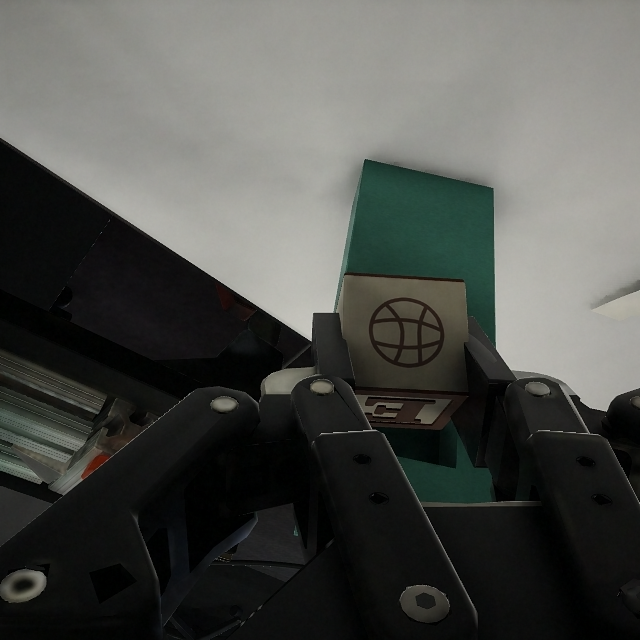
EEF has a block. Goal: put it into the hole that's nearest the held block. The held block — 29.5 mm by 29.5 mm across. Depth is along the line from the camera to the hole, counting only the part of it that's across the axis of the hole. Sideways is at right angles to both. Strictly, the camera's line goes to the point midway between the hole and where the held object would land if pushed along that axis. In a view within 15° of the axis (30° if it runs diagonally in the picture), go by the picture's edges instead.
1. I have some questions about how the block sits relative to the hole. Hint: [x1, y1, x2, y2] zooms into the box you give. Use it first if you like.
[230, 210, 530, 510]
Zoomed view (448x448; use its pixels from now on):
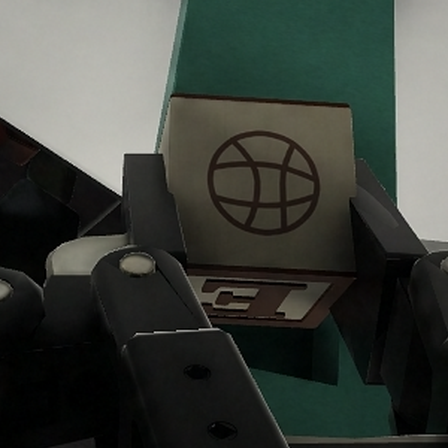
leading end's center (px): (232, 245)
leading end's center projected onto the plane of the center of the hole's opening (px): (217, 279)
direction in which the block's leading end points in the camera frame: [-0.07, 0.41, 0.91]
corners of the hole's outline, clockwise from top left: (191, 214), (341, 246), (338, 386), (172, 351)
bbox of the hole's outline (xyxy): [172, 214, 341, 386]
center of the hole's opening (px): (261, 296)
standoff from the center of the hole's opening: 12.4 mm
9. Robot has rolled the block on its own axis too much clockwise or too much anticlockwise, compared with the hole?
anticlockwise
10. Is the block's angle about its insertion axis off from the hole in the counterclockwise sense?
Yes.
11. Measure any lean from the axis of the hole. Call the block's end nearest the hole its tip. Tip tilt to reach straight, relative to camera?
14° toward the camera.
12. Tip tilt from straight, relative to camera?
14° away from the camera.
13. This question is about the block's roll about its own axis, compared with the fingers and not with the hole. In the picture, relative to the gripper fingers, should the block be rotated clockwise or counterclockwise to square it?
It should be rotated counterclockwise.
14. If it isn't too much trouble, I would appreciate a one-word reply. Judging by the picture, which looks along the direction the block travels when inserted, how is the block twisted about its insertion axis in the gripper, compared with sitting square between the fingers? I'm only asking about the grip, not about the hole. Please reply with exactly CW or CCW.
CW
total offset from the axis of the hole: 8.9 mm
